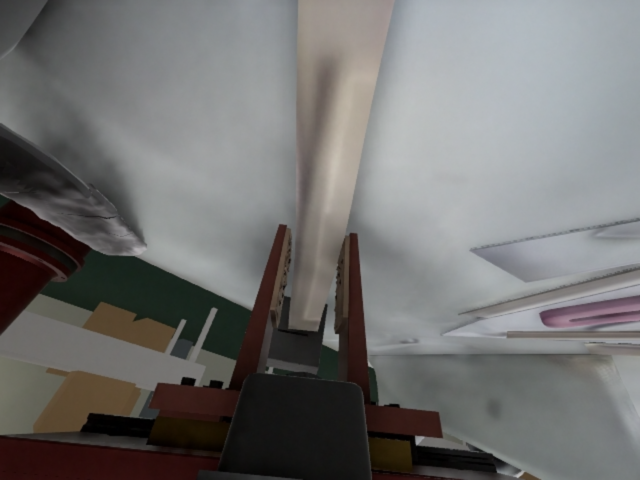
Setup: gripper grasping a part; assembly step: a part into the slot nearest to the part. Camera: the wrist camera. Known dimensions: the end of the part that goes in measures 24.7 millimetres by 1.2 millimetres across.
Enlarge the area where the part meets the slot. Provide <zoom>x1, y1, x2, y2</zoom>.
<zoom>260, 290, 360, 390</zoom>
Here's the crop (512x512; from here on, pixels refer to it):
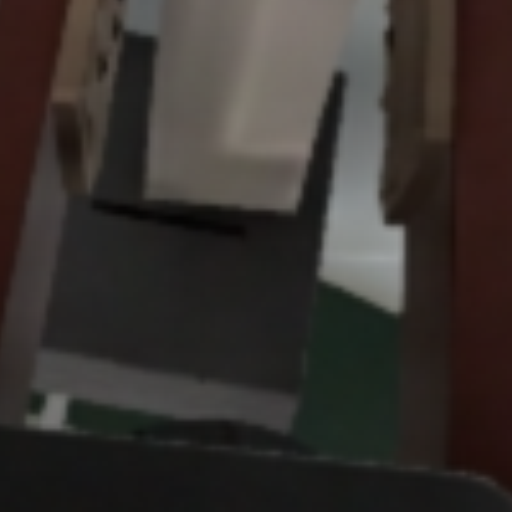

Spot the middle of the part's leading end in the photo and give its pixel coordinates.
[221, 202]

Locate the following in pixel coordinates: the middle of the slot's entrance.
[168, 218]

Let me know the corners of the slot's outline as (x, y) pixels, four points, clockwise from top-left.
[93, 199], [245, 227], [243, 238], [90, 210]

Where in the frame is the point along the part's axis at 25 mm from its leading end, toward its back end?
[228, 144]

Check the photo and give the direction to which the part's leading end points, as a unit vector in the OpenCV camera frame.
[-0.10, 0.62, 0.77]

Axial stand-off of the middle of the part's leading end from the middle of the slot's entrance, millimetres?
Unclear from this far: roughly 0 to 8 mm. A closer look would settle it.

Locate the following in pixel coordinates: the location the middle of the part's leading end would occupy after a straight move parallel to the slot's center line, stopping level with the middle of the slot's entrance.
[221, 203]

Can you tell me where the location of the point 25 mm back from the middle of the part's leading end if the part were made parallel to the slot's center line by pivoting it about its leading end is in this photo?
[226, 149]

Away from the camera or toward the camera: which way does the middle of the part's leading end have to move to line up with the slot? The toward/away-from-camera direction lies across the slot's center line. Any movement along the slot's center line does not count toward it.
toward

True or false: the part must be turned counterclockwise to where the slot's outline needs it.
False

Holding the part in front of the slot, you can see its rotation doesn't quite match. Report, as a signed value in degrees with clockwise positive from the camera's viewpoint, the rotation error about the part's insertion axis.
-4 degrees

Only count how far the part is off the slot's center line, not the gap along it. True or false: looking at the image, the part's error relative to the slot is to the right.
True

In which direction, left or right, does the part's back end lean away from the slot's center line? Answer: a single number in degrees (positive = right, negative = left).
1

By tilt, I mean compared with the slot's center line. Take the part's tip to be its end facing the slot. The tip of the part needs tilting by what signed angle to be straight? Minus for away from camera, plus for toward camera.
-2°

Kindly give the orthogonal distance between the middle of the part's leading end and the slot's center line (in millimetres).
8.9 mm

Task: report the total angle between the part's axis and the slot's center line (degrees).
2°
